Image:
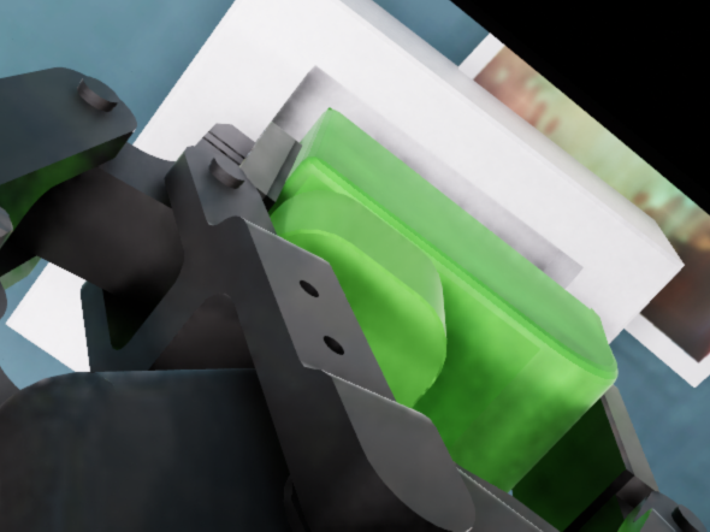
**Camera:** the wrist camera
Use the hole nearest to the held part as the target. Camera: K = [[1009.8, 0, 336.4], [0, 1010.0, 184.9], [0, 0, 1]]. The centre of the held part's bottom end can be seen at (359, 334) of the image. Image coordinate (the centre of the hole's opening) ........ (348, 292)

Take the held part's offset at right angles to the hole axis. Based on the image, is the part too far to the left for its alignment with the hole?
No

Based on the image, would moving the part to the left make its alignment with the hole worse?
No

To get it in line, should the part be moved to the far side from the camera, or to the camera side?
To the camera side, 2.8 mm.

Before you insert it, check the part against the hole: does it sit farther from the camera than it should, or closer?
Farther

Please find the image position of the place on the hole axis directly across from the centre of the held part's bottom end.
(344, 318)

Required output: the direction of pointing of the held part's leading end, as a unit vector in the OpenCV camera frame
[0.07, -0.26, 0.96]

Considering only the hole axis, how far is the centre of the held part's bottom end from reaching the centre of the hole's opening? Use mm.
12.4 mm

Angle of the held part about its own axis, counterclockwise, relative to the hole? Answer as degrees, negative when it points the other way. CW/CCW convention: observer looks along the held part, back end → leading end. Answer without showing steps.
-1

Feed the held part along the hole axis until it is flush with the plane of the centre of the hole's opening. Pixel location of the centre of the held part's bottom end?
(363, 306)

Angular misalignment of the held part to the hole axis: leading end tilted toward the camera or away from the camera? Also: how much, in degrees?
Away, 3 degrees

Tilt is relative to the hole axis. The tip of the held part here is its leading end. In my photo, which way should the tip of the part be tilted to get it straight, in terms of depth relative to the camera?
Toward the camera

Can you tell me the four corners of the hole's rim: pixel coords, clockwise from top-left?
(314, 64), (584, 267), (378, 490), (124, 314)

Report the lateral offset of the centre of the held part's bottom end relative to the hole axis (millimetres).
4.3 mm
